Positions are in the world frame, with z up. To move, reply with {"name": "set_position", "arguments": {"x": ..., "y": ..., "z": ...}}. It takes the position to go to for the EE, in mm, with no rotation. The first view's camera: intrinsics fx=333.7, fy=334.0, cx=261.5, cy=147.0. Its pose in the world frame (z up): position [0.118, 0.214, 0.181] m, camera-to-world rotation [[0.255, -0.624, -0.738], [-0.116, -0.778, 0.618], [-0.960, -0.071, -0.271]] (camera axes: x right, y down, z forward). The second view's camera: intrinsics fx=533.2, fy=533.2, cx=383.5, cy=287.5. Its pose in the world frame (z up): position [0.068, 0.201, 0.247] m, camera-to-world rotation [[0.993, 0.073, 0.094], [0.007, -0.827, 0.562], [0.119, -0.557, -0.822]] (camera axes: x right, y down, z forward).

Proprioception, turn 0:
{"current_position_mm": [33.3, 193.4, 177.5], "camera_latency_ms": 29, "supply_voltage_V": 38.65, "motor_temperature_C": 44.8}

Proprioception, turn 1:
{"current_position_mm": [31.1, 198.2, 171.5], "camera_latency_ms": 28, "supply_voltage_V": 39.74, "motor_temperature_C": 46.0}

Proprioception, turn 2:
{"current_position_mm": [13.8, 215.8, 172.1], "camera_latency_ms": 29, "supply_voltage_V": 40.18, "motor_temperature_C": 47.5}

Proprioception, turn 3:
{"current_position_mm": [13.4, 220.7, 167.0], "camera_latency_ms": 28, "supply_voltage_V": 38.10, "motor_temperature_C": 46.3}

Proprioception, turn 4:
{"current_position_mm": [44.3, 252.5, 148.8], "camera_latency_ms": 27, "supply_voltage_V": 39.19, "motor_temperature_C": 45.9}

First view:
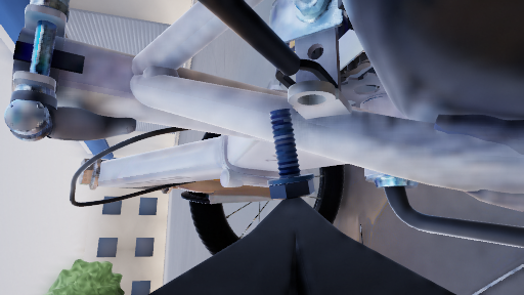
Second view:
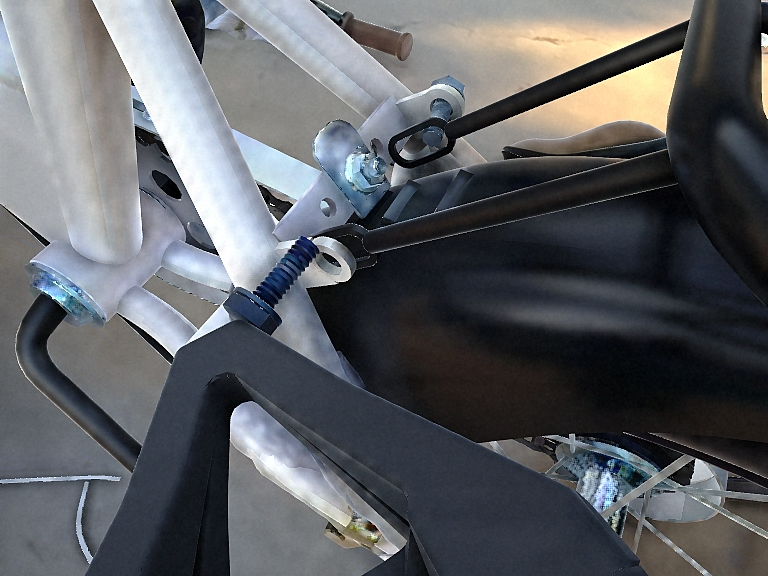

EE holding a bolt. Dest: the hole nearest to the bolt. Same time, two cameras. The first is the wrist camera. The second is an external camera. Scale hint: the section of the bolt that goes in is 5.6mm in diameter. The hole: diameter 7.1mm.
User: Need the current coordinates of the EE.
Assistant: [44.3, 252.5, 148.8]

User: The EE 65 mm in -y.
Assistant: {"name": "set_position", "arguments": {"x": 44.3, "y": 187.5, "z": 148.8}}

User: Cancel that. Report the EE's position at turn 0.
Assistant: [33.3, 193.4, 177.5]
